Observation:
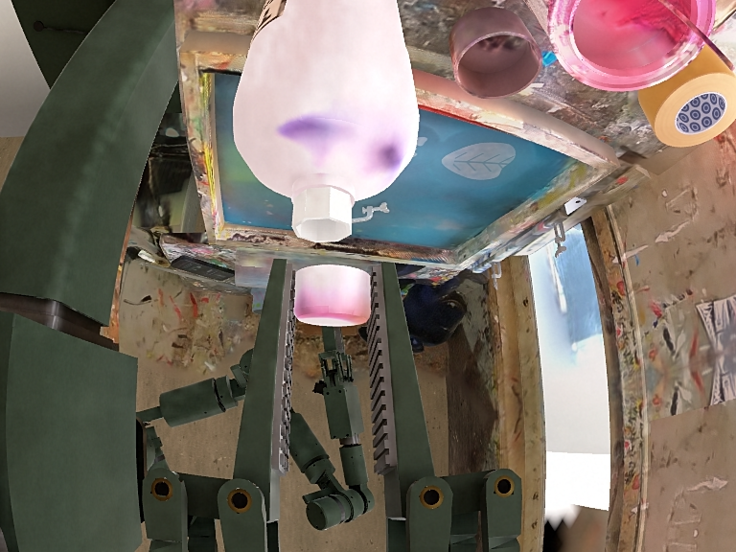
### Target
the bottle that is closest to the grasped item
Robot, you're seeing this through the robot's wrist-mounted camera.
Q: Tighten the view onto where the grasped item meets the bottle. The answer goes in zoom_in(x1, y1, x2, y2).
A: zoom_in(260, 180, 410, 330)
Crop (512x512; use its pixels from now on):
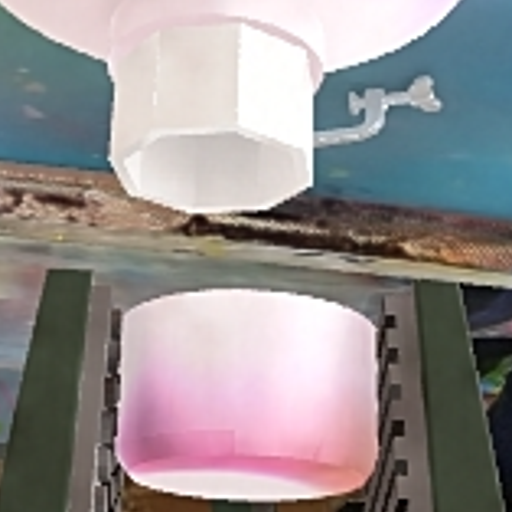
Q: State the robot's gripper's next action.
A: Shift the grasped item 0.44 cm to the left and 0.44 cm nearer to the camera. Then push it straight on.
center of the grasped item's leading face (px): (249, 333)
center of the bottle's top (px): (212, 172)
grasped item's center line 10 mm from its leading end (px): (247, 424)
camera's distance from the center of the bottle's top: 13.3 cm
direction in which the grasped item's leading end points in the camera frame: [-0.01, -0.95, 0.32]
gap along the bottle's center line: 1.67 cm
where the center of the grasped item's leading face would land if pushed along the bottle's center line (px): (251, 190)
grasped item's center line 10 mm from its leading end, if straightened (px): (247, 424)
